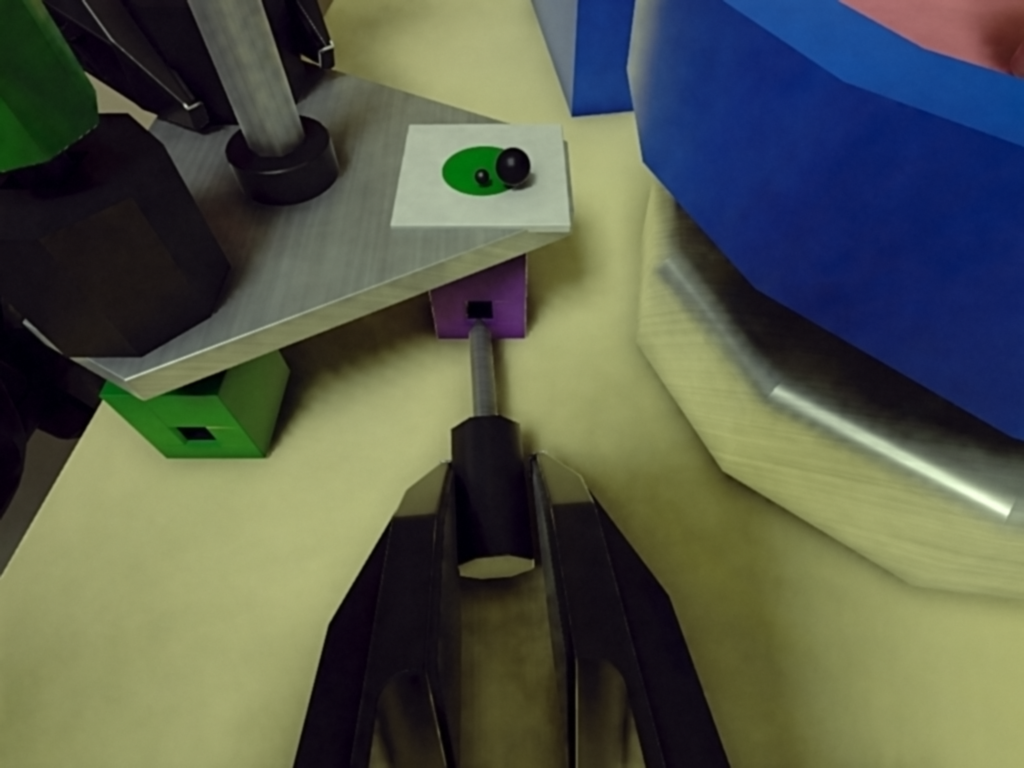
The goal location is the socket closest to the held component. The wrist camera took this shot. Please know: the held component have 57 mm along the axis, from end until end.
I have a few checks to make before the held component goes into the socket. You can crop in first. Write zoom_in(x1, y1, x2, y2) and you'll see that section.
zoom_in(420, 280, 590, 450)
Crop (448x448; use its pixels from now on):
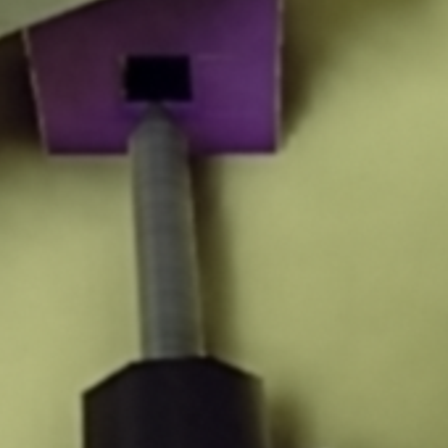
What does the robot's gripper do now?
Tilt the held component's back end 5° left, pivoting on its leading end. Then guide it straight in.
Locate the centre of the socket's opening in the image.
(156, 84)
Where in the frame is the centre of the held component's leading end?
(155, 107)
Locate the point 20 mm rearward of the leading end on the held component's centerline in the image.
(167, 298)
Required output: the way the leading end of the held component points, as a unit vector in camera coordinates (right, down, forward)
[-0.08, -0.84, 0.54]
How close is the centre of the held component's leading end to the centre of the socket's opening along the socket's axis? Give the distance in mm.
3 mm
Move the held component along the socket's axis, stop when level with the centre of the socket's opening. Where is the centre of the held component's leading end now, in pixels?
(156, 82)
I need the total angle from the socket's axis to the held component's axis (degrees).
6
